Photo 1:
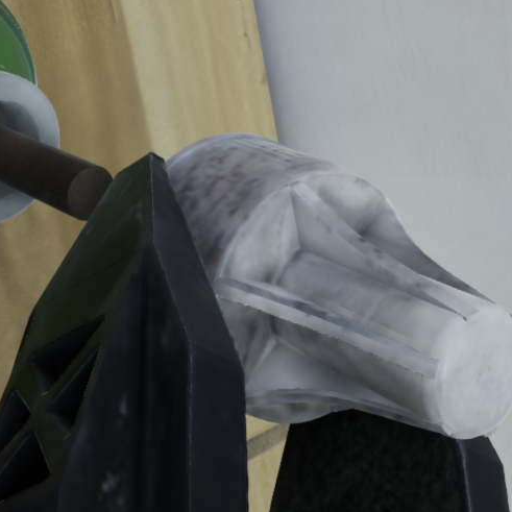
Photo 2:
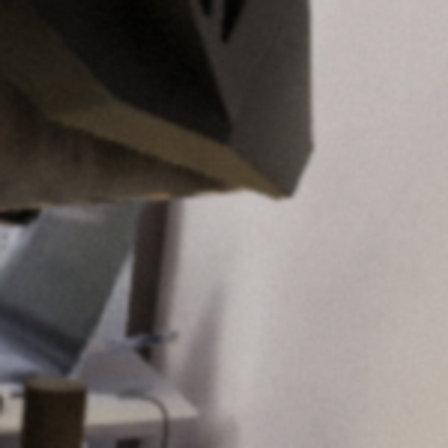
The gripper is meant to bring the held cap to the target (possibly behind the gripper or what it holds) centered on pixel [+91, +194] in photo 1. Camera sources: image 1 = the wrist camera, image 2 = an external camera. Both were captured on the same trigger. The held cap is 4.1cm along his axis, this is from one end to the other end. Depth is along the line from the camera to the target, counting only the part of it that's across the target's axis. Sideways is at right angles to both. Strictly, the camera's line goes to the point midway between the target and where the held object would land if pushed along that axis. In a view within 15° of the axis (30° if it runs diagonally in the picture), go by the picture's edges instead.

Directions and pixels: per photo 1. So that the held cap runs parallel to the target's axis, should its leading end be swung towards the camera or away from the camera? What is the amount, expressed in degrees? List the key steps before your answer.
If it were straight, the held cap would be seen about 45° from end-on
It's seen about 38° from end-on
Its tail end leans 45 - 38 = 7° towards the camera, so its leading end points away from the camera
Final answer: towards, 7 degrees
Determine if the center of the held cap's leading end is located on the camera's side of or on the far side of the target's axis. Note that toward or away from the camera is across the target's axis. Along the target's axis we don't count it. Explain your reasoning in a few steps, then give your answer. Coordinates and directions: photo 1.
Photo 1: leading end at [222, 255], target at [91, 194]
Photo 2: leading end at [102, 202], target at [55, 383]
Let g be the gap along the axis, d the offset away from photo 1's camera, and s the offset downward in photo 1
s ≈ 0.0 mm
In photo 1 it looks 16.1 mm out along the axis: 0.62 g + 0.78 d = 16.1
In photo 2 it looks 19.1 mm out along the axis: 0.97 g - 0.16 d - 0.17 s = 19.1
Solving: g = 20.4 mm, d = 4.4 mm
Final answer: far side
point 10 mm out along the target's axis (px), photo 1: [140, 217]
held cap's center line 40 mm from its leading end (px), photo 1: [479, 372]
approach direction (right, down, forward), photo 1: [-0.67, -0.16, 0.73]
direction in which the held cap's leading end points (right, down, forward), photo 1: [-0.58, -0.10, 0.81]
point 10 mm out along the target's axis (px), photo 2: [62, 295]
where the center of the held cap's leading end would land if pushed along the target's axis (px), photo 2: [85, 391]
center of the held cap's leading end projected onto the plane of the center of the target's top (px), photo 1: [117, 206]
